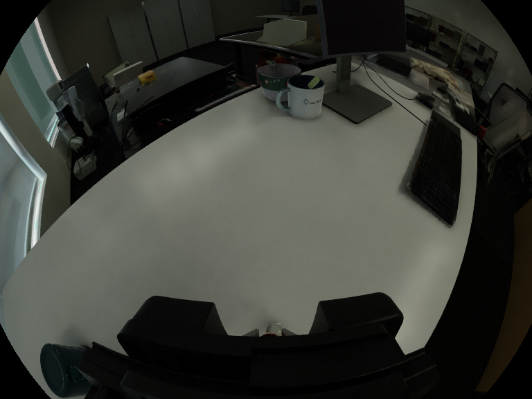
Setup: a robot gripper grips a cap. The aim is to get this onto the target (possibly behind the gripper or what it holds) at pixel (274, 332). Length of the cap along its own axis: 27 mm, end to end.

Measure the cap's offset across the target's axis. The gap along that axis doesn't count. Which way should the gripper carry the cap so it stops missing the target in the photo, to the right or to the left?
It should carry it to the right.

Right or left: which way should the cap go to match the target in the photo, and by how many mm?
Right, 2.9 mm

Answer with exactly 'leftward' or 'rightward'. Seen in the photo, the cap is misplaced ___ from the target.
leftward

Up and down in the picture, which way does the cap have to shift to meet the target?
Up
